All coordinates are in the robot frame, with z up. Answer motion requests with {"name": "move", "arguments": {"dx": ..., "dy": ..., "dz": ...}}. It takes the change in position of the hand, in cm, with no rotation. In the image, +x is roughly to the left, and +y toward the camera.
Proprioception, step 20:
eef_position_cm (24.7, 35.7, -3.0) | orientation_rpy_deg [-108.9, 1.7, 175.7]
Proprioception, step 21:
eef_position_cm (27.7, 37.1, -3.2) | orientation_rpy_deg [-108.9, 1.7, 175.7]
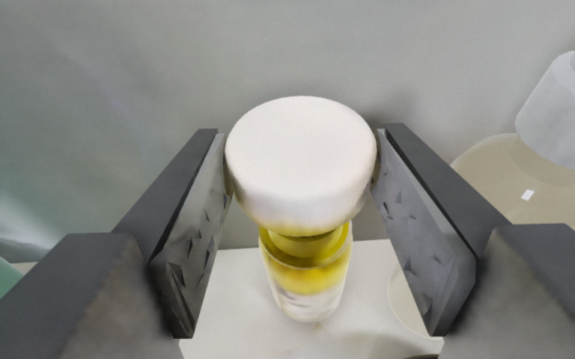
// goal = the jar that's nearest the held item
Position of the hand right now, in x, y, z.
(27.7, 37.1, -3.2)
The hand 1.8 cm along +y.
{"name": "move", "arguments": {"dx": 0.0, "dy": 1.8, "dz": 0.0}}
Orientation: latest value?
[-108.9, 1.7, 175.7]
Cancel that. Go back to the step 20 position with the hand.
{"name": "move", "arguments": {"dx": -3.0, "dy": -1.4, "dz": 0.2}}
